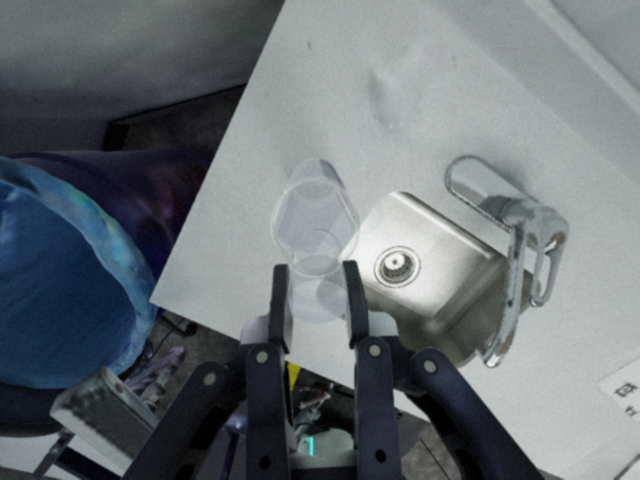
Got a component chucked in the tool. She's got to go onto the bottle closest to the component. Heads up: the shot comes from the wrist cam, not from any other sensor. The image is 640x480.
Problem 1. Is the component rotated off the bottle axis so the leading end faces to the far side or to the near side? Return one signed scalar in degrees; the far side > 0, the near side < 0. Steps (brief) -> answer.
Leading end at x=317, y=277
10 mm back along its center line: x=317, y=291
If it were straight, that would be at x=317, y=288
The difference has a component of 3.3 px to the far side
At about 1.76 px/mm, that's 3.3 / 1.76 = 1.9 mm
Its back end leans asin(1.9 / 10) = 11° that way, so its leading end points to the near side
Answer: -11

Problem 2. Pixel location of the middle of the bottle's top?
x=315, y=253

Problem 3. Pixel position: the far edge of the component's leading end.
x=317, y=298

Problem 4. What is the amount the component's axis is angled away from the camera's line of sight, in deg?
41 degrees

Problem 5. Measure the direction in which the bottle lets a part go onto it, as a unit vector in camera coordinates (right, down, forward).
[-0.02, -0.38, 0.93]

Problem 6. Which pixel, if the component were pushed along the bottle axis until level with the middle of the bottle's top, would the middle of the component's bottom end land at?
x=316, y=253

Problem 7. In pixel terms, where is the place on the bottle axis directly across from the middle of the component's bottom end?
x=316, y=277
